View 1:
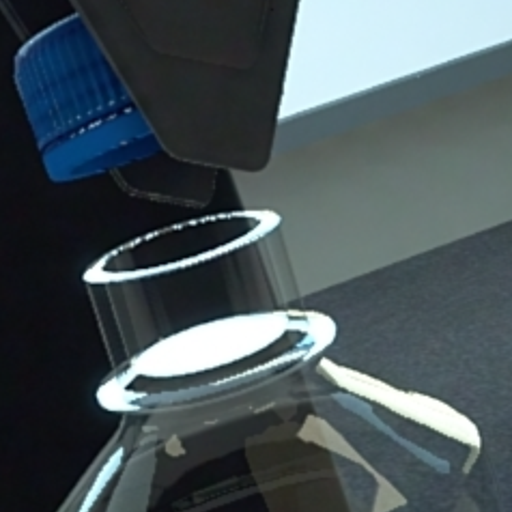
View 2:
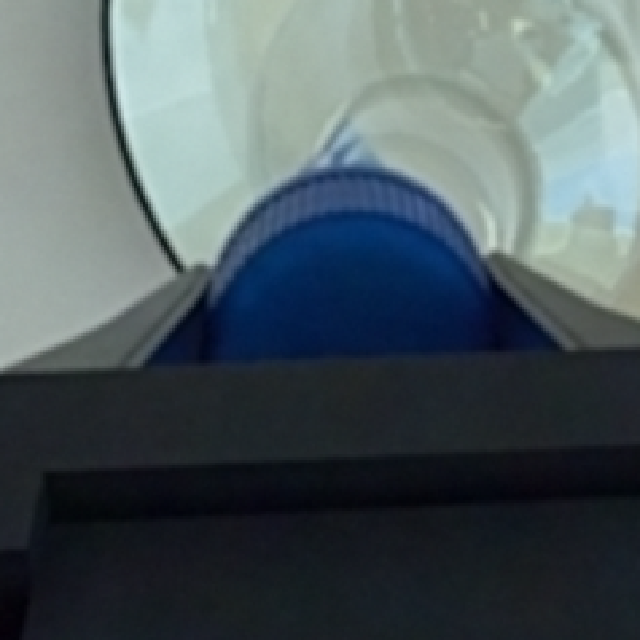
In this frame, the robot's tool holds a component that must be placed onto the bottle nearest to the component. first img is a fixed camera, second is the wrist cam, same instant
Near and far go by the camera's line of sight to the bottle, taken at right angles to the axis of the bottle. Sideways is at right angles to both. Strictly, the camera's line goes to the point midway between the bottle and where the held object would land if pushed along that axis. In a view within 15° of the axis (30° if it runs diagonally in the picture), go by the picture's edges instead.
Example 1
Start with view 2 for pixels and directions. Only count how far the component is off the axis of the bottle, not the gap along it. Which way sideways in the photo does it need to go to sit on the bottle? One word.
right
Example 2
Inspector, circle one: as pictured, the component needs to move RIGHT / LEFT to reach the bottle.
Right
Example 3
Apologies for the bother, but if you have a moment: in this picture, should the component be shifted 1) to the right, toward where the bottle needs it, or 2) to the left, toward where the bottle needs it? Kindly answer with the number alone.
1
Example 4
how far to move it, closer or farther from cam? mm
closer, 3.0 mm
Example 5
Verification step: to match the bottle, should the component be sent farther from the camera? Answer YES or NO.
NO
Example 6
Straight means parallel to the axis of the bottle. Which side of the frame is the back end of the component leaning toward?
Right
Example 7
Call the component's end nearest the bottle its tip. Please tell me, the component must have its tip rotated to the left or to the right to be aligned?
To the right.
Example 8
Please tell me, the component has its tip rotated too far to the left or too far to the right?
Too far to the left.
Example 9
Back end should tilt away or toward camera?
away
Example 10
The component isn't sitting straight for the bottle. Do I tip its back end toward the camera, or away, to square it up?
Away
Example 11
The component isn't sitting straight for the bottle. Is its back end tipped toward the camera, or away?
Toward
